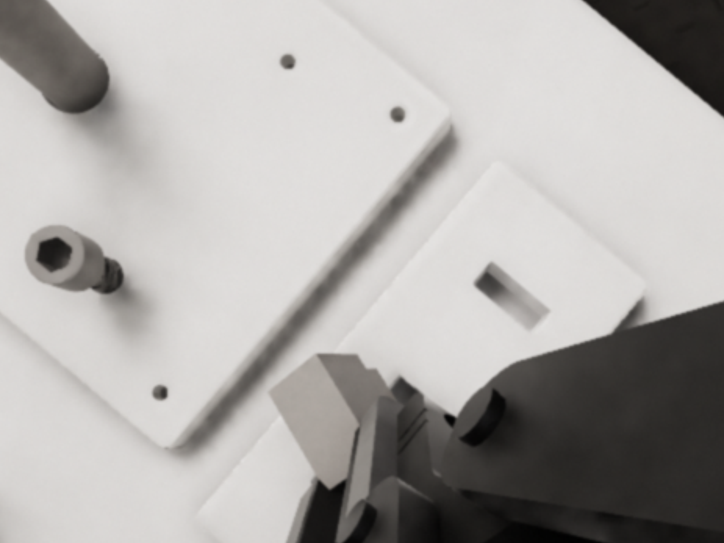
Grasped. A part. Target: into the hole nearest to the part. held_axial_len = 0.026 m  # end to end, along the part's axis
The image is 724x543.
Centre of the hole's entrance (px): (415, 414)
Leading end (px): (382, 409)
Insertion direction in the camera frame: [-0.01, 0.02, 1.00]
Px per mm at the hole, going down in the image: 4.1
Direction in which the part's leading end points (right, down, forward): [0.35, -0.05, 0.94]
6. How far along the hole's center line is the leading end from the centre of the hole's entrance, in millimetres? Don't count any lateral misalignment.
Unclear from nearly end-on: probably 9 to 23 mm. A side view would settle it.
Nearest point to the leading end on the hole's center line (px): (415, 416)
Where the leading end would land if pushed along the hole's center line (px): (385, 408)
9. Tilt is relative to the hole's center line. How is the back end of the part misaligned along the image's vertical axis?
Tilted down
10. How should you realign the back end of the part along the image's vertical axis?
Tilt it up
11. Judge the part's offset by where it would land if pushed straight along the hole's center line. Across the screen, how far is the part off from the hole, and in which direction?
7 mm to the left
